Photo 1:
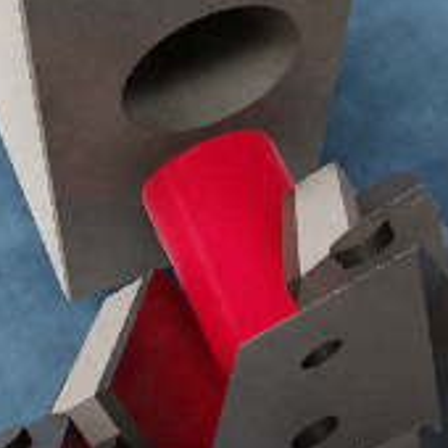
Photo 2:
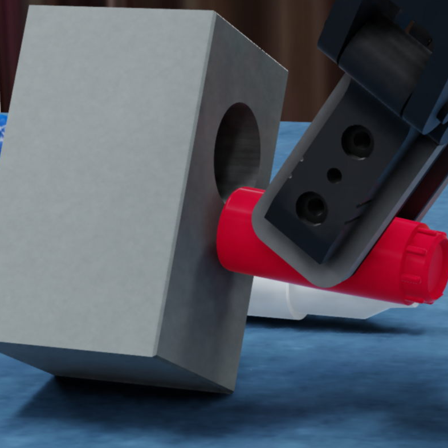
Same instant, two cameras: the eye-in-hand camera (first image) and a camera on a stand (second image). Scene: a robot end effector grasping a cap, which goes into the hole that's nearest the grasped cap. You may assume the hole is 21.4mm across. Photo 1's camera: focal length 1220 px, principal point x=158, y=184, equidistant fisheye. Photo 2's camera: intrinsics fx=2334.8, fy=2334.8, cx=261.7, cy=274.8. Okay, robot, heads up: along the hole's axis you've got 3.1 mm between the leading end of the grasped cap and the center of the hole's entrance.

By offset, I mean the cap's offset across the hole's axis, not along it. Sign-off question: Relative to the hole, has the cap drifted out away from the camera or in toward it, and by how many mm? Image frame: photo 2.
In toward the camera, 5.1 mm
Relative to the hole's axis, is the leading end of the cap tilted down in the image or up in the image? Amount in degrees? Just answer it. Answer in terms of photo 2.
6 deg up
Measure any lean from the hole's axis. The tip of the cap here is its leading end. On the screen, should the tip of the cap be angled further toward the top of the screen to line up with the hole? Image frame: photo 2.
No
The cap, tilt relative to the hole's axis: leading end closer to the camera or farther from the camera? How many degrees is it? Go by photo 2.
0 deg
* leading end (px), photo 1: x=206, y=169
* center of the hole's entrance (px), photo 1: x=212, y=72
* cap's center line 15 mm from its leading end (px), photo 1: x=260, y=278
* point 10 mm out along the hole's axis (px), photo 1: x=249, y=143
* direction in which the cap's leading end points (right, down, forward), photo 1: [-0.40, -0.84, 0.36]
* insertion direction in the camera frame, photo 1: [-0.38, -0.80, 0.46]
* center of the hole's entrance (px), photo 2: x=237, y=155
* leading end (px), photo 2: x=235, y=228
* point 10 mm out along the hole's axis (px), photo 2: x=283, y=158
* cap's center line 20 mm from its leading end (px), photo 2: x=327, y=246
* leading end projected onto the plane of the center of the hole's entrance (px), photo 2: x=221, y=227
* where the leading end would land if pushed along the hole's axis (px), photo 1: x=196, y=148
